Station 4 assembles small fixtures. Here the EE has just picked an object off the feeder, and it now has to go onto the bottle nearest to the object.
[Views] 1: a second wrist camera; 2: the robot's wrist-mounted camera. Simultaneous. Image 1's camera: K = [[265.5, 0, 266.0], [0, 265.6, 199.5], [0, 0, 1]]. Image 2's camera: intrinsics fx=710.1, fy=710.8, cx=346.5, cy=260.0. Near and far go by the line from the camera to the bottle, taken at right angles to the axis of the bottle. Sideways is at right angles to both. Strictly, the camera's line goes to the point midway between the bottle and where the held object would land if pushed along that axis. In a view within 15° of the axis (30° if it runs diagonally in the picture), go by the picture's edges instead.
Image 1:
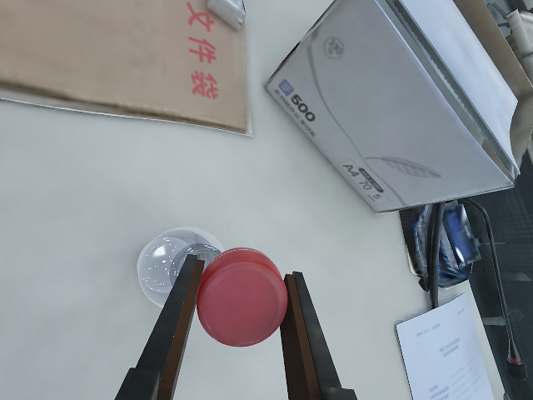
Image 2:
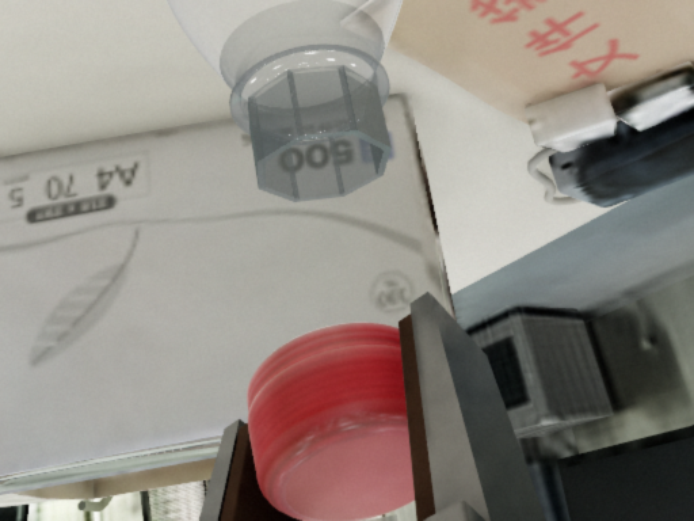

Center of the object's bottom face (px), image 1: [241, 285]
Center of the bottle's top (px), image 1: [208, 273]
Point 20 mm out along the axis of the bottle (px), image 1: [219, 276]
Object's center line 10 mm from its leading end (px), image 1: [242, 296]
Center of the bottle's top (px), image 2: [323, 168]
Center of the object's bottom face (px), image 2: [340, 383]
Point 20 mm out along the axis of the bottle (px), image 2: [341, 264]
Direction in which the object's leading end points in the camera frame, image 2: [-0.20, -0.68, 0.70]
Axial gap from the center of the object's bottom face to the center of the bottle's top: 41.3 mm
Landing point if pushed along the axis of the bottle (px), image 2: [303, 172]
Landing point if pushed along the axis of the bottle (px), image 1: [214, 278]

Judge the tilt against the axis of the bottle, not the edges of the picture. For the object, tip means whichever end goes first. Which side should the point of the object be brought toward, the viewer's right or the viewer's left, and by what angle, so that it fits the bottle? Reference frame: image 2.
The viewer's right, 3°

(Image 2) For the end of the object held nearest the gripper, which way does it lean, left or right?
right

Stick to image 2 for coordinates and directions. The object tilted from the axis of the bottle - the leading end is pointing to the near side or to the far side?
Far side

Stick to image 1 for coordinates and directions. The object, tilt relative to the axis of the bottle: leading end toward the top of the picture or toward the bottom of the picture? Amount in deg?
20° up

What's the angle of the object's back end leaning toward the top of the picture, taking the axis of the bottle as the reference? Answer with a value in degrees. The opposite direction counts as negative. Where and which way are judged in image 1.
-20
